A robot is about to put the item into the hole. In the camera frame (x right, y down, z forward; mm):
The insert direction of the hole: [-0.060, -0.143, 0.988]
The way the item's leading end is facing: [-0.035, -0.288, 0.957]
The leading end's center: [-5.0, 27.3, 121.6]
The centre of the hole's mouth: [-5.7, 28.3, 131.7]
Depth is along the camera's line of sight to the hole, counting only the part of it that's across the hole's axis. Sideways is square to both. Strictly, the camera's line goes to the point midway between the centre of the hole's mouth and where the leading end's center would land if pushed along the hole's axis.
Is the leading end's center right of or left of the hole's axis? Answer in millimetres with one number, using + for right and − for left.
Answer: 0.2
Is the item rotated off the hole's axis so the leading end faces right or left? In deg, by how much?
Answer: right, 1.7°
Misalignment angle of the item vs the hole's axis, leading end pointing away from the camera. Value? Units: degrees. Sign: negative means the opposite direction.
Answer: -8.4
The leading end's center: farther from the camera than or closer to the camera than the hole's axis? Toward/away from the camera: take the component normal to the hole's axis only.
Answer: closer
